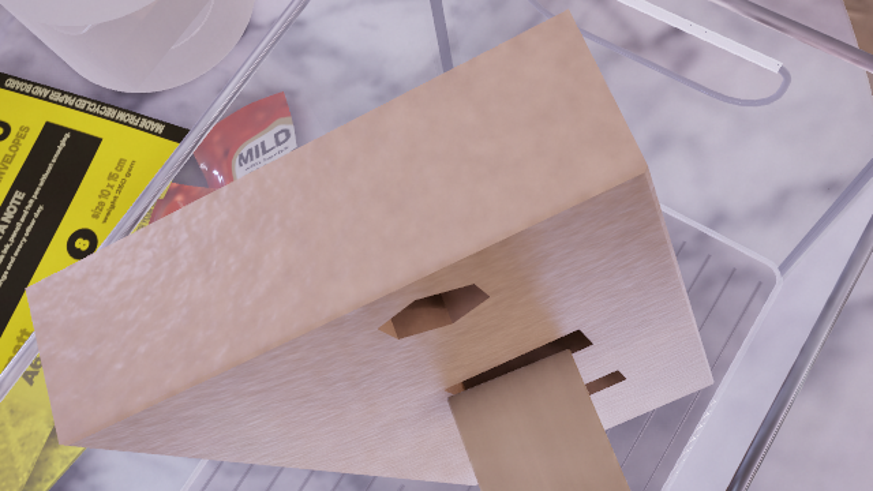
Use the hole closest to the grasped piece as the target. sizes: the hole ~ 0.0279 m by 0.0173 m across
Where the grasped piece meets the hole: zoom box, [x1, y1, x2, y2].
[390, 201, 680, 491]
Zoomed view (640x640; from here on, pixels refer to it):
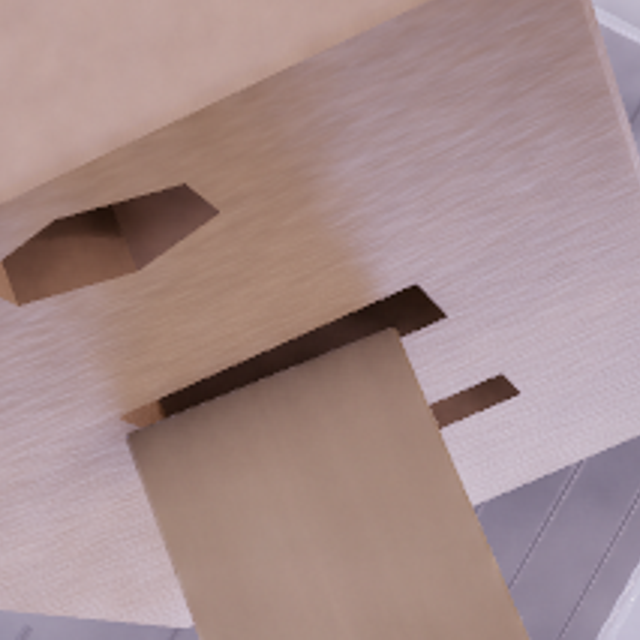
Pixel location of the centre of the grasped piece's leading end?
[266, 395]
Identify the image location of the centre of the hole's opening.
[287, 365]
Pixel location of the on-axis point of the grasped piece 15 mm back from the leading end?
[330, 554]
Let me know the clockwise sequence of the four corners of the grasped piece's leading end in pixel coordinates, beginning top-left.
[122, 434], [394, 324], [401, 359], [148, 461]
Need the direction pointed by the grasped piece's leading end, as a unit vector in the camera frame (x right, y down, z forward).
[-0.34, -0.87, 0.36]
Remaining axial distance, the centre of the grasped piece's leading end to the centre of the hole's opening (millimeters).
0.9 mm
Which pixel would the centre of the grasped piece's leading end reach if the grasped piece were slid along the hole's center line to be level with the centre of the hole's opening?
[262, 386]
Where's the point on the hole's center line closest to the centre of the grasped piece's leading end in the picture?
[291, 375]
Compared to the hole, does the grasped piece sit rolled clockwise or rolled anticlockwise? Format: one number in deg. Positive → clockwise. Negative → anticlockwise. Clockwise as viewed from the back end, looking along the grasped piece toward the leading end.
8
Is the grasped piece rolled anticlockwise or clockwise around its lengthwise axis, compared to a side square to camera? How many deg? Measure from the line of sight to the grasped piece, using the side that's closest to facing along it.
1° anticlockwise
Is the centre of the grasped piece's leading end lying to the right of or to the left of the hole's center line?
Left
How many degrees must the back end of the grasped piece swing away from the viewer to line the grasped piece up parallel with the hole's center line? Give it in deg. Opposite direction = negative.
0
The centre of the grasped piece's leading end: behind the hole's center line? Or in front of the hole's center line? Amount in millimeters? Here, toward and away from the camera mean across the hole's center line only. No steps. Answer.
4.1 mm behind
